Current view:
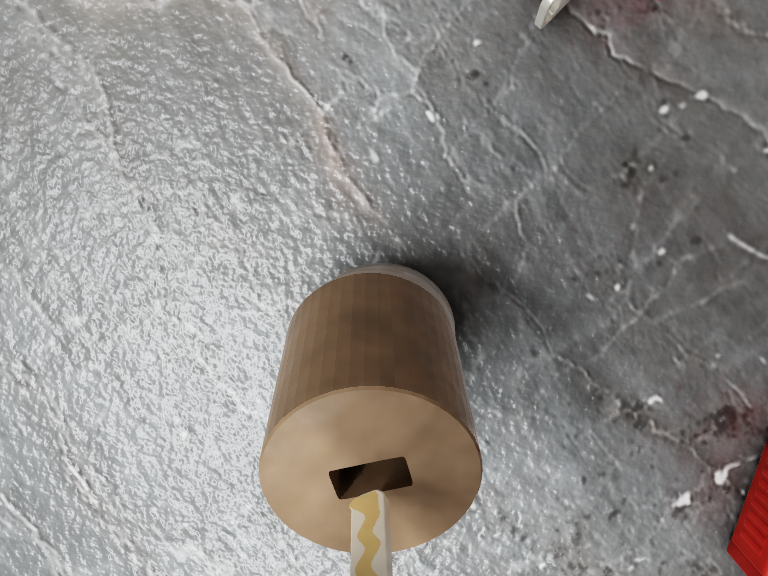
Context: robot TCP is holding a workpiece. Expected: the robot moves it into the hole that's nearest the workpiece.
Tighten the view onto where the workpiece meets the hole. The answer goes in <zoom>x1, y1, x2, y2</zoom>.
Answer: <zoom>310, 410, 470, 570</zoom>
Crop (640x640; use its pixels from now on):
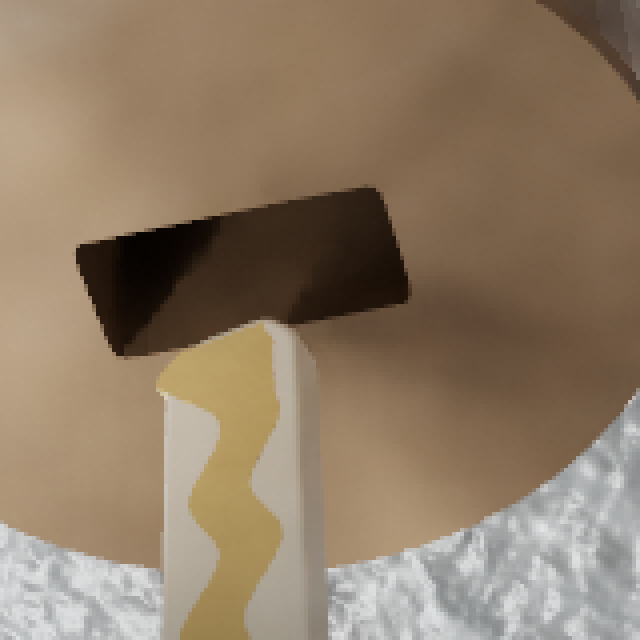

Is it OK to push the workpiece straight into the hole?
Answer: Not yet. Twist the workpiece 11.8 deg clockwise, as seen from its rear end. Then slide it straight in.
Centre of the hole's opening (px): [244, 273]
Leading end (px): [235, 344]
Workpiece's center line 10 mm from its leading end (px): [238, 517]
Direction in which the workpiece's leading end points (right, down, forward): [-0.03, -0.47, 0.88]

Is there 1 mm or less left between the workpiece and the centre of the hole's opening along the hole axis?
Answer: No
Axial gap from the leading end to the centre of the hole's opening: 0.0045 m
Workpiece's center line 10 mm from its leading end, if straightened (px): [235, 518]
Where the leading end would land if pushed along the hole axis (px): [236, 273]
